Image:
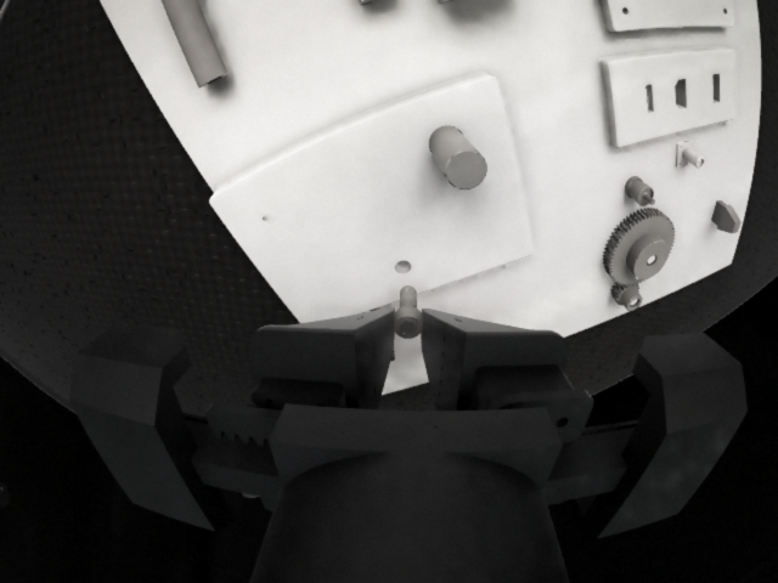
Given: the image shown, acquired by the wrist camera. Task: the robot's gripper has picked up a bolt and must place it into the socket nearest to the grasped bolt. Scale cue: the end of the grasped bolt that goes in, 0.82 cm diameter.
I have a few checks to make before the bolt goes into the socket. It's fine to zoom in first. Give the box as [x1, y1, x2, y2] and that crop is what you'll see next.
[330, 220, 460, 350]
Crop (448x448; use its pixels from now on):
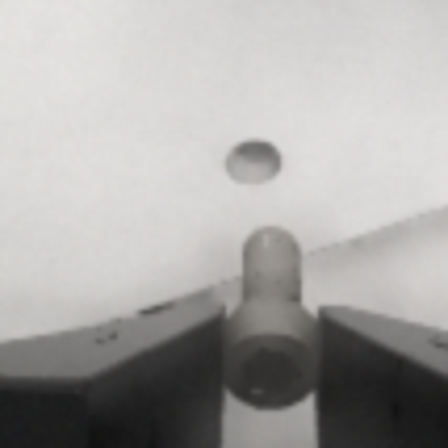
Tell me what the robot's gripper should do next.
Swing the bolt's rear end 5° right and 8° away from the camera, pivoting on its leading end. Move the bolt 0.7 mm left and 1.8 mm away from the camera. Then push it straight in.
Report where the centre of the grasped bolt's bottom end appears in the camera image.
(271, 249)
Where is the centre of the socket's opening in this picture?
(253, 164)
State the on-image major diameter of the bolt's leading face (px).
57
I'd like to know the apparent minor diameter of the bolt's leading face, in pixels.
47
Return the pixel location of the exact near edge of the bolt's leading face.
(268, 225)
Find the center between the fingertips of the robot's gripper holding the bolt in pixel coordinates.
(281, 332)
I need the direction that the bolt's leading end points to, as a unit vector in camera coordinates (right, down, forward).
[0.05, -0.55, 0.84]
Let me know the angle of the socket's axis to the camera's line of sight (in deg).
37
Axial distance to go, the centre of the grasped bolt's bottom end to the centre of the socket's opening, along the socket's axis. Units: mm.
23.3 mm
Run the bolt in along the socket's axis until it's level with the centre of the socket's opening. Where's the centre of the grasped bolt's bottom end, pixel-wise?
(256, 154)
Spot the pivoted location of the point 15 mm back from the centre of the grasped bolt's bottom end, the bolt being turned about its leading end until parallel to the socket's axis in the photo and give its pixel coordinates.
(283, 321)
